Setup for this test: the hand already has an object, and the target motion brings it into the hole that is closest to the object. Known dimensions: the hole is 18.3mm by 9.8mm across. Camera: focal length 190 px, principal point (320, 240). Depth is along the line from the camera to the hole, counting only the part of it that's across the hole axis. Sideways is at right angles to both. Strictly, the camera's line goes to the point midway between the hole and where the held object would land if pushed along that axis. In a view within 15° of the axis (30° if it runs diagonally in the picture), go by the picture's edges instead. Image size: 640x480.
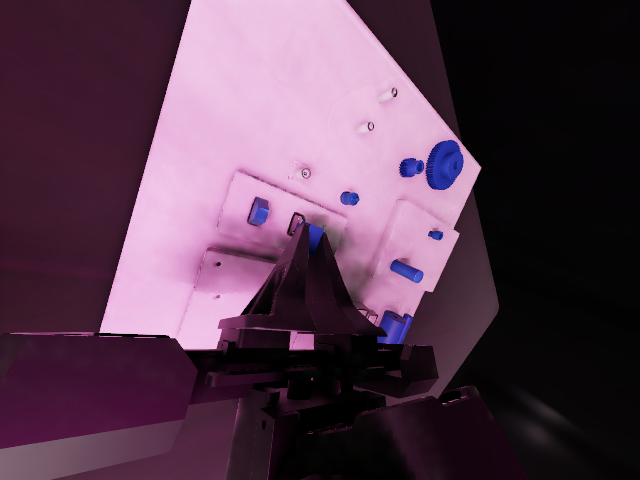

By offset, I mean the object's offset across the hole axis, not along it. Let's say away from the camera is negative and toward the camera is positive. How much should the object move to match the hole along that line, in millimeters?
-3.7 mm
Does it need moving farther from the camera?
Yes.
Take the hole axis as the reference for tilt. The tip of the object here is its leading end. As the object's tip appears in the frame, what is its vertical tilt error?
Tip tilted down
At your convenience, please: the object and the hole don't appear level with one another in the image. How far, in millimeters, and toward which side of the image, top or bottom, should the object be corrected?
Toward the top, 5.4 mm
